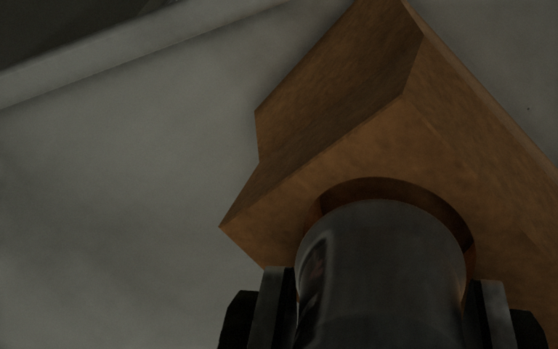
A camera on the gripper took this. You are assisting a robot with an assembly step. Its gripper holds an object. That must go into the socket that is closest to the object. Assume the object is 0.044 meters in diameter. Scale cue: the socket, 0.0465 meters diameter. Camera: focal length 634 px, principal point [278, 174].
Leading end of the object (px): [378, 272]
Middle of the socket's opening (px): [385, 249]
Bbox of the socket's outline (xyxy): [302, 176, 475, 312]
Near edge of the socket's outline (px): [405, 181]
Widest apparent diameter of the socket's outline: 177 px
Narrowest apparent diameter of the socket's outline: 130 px
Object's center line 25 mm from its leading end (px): [378, 333]
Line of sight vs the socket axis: 41.4°
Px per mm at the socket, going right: 3.8
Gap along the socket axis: 7.1 mm
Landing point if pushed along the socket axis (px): [383, 255]
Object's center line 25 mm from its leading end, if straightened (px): [357, 344]
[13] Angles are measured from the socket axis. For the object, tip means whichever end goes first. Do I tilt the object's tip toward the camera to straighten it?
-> Yes.
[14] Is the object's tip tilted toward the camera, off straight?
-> No.
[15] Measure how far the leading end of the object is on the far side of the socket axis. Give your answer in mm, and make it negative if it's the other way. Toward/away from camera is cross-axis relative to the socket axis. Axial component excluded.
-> +2.3
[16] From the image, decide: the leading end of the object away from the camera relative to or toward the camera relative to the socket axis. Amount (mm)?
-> Away, 2.3 mm
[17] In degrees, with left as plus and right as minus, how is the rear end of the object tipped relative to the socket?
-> -8.7°
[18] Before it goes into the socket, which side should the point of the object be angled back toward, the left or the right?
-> It should be angled back toward the right.
